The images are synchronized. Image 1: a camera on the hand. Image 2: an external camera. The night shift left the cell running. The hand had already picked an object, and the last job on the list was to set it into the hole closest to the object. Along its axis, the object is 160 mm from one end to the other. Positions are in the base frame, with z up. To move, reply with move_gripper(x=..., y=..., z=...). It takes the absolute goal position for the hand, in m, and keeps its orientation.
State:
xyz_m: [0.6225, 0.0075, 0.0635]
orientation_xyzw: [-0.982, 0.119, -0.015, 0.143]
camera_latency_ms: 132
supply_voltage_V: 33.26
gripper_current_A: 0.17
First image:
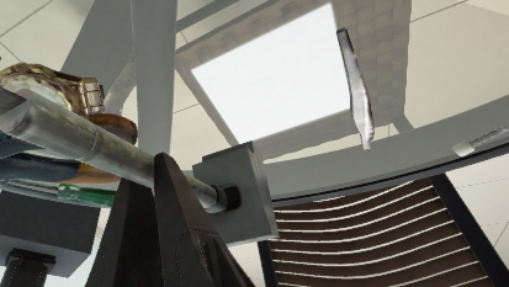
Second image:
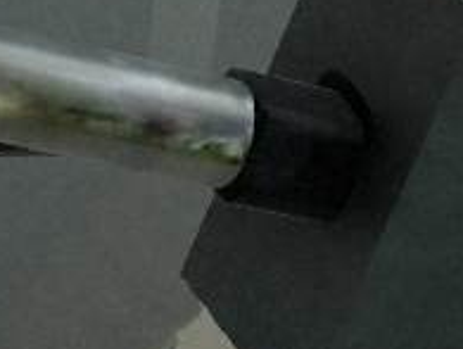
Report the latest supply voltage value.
33.26 V
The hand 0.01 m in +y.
move_gripper(x=0.6225, y=0.0175, z=0.0635)
